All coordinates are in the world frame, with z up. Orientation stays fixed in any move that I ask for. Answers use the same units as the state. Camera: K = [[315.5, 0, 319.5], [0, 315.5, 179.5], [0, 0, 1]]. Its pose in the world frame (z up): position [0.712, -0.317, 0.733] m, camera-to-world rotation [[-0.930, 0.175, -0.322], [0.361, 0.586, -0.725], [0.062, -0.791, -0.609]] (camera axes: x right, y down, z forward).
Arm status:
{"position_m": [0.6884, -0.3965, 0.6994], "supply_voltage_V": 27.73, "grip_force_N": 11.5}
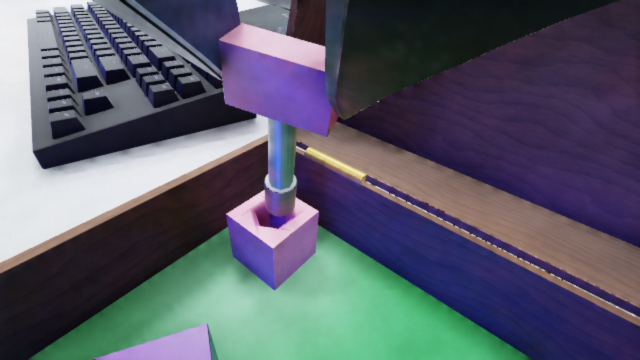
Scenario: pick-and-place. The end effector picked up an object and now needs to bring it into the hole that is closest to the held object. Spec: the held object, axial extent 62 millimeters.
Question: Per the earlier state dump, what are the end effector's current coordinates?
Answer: [0.6884, -0.3965, 0.6994]
